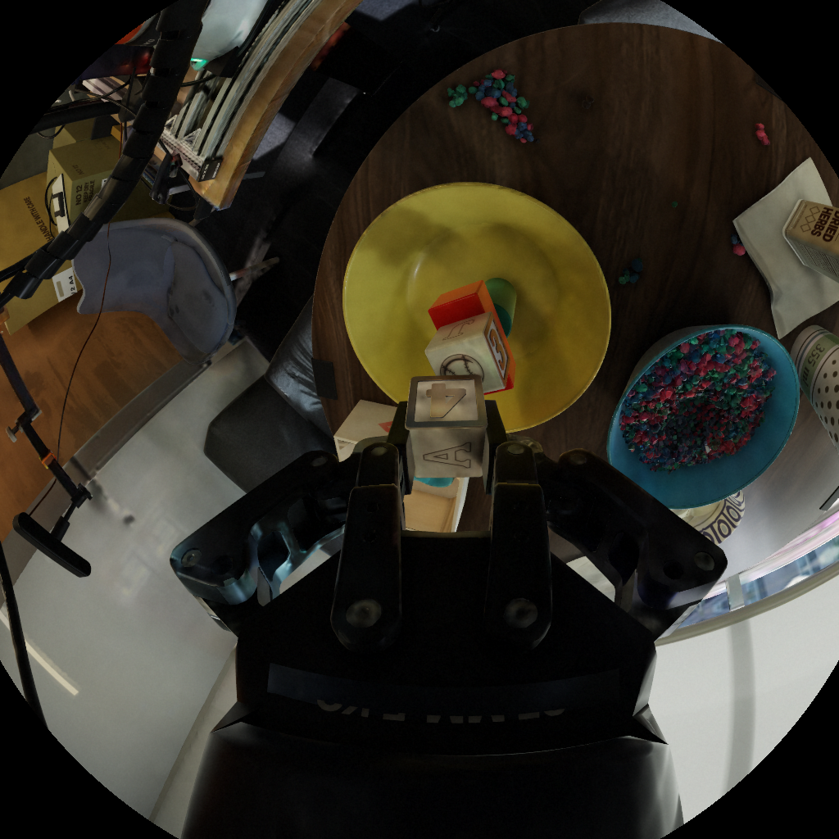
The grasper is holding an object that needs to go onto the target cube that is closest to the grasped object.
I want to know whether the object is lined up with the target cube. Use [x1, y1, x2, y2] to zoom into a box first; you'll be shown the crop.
[310, 290, 520, 500]
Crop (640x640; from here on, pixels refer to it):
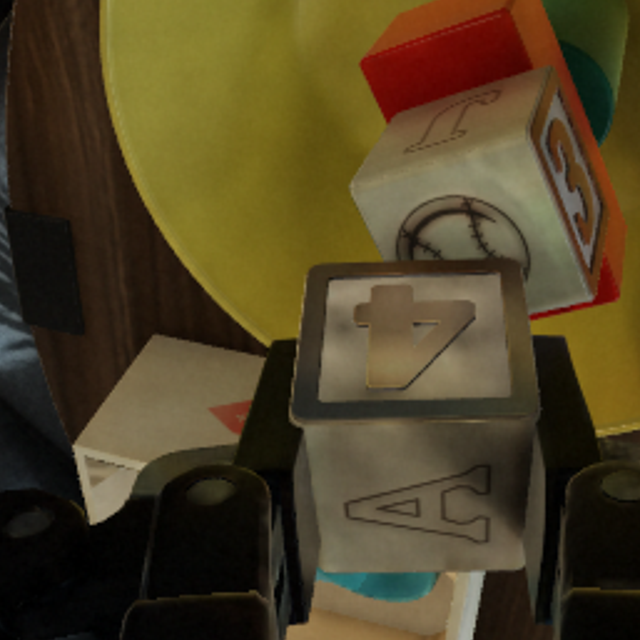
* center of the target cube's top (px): (471, 245)
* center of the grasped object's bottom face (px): (418, 342)
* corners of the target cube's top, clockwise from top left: (344, 187), (530, 132), (596, 303), (420, 342)
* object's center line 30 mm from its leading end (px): (419, 500)
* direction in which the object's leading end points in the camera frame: [0.06, -0.69, 0.72]
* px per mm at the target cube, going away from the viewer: 5.5
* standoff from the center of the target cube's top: 15.5 mm
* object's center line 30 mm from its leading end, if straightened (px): (359, 480)
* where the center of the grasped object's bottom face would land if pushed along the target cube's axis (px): (441, 286)

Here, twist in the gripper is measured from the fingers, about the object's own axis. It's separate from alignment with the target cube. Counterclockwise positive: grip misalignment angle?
+2°

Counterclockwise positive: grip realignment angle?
-2°

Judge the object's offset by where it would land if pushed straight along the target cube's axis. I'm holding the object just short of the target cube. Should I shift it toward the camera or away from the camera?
I should shift it toward the camera.

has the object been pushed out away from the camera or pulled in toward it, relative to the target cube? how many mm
pushed out away from the camera, 9.2 mm

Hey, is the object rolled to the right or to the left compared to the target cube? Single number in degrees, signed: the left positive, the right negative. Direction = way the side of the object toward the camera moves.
-22

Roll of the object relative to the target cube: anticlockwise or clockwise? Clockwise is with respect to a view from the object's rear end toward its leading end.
clockwise

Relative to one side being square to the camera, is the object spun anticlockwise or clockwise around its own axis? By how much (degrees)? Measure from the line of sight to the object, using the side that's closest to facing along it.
anticlockwise, 2°

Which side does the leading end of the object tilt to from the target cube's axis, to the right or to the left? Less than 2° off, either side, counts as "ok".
left

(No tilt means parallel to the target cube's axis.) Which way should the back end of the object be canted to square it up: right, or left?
It should be canted left.

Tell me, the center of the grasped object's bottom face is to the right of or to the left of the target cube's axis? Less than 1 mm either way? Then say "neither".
left

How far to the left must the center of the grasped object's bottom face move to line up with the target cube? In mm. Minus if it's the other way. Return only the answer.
-1.9
